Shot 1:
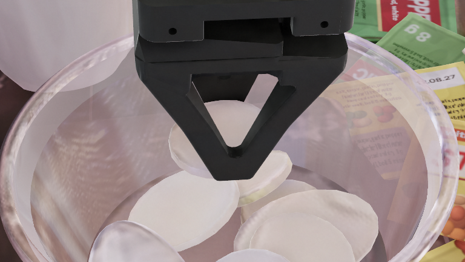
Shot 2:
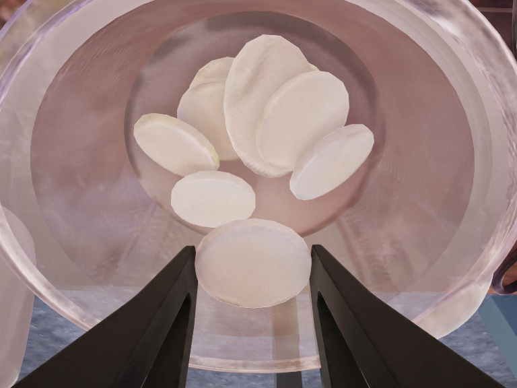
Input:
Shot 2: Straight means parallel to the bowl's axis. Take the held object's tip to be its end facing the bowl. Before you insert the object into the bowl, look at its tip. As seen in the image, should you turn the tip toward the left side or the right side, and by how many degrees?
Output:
The right side, 3 degrees
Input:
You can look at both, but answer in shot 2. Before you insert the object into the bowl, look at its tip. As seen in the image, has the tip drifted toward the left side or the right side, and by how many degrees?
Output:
The left side, 3 degrees
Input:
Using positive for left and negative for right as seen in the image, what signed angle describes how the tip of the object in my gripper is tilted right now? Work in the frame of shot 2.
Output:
3°
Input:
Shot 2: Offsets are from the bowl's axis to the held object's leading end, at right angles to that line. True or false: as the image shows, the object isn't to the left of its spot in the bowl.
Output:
True
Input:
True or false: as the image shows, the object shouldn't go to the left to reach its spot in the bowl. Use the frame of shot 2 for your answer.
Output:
False
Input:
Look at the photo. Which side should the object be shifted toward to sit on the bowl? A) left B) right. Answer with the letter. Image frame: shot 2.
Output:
A
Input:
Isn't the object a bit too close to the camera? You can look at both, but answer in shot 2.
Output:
No
